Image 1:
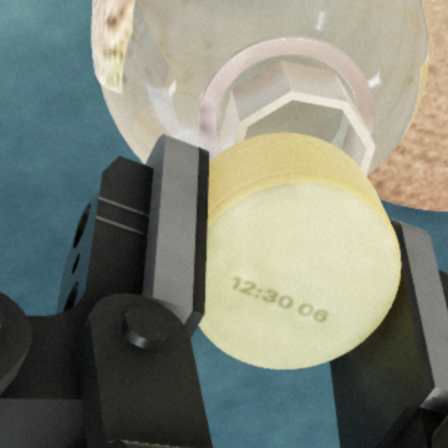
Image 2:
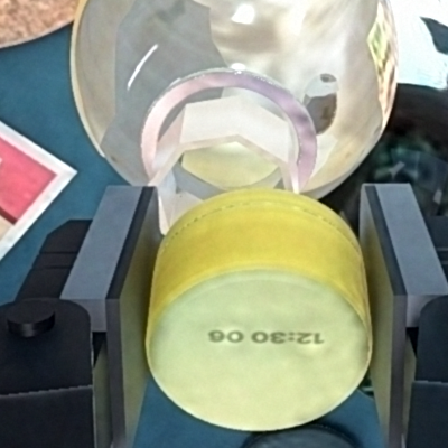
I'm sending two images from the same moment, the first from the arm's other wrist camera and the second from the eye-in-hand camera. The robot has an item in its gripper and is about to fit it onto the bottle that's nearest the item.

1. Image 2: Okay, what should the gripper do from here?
Swing the item's tail end 2° closer to the camera, pivoting on its leading end. Shift the item 6 mm left and 3 mm farther from the camera. Then push it straight on.
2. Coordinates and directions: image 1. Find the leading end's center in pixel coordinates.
(278, 226)
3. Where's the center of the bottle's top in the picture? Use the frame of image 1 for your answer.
(301, 161)
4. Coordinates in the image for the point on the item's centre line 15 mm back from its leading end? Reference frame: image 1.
(294, 273)
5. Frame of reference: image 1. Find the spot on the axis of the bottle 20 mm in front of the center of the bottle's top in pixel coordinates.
(321, 217)
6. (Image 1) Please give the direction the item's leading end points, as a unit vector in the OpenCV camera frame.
[-0.19, -0.47, 0.86]
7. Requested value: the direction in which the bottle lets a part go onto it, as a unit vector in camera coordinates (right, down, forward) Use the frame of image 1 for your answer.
[-0.18, -0.51, 0.84]
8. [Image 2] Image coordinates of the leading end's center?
(260, 270)
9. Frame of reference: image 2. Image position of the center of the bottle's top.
(224, 199)
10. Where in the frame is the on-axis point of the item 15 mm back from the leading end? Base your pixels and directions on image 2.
(259, 344)
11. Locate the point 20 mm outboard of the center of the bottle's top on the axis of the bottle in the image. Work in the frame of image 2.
(217, 274)
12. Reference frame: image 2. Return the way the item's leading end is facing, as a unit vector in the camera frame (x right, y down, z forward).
[-0.05, -0.51, 0.86]
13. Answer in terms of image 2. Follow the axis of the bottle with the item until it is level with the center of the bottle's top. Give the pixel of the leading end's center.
(263, 185)
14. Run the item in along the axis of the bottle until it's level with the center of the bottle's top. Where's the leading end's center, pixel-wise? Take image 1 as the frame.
(259, 161)
